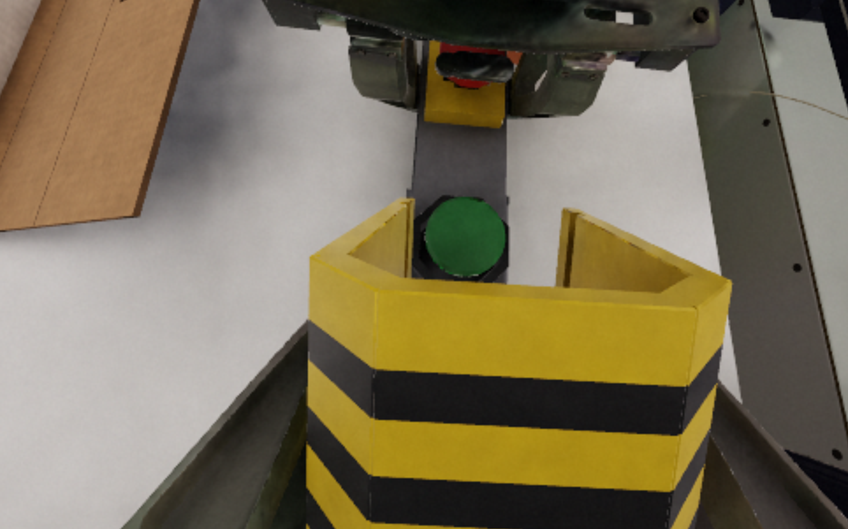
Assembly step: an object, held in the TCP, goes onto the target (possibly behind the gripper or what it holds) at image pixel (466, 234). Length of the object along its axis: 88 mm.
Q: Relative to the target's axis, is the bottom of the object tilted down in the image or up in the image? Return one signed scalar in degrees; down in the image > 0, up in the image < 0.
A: -23
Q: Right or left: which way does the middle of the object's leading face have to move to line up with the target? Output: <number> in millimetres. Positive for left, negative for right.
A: 3
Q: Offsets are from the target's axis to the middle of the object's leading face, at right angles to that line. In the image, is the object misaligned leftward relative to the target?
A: No
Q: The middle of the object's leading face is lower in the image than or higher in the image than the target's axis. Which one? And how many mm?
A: lower, 18 mm
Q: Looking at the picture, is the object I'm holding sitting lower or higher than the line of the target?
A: lower
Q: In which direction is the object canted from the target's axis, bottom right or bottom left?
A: right
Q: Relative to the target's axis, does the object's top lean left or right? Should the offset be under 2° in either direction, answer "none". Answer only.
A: left
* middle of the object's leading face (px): (483, 276)
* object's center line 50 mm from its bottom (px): (494, 347)
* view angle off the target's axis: 14°
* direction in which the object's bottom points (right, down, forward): [0.00, -0.13, 0.99]
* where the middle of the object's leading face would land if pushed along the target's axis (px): (475, 280)
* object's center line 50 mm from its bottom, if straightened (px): (521, 252)
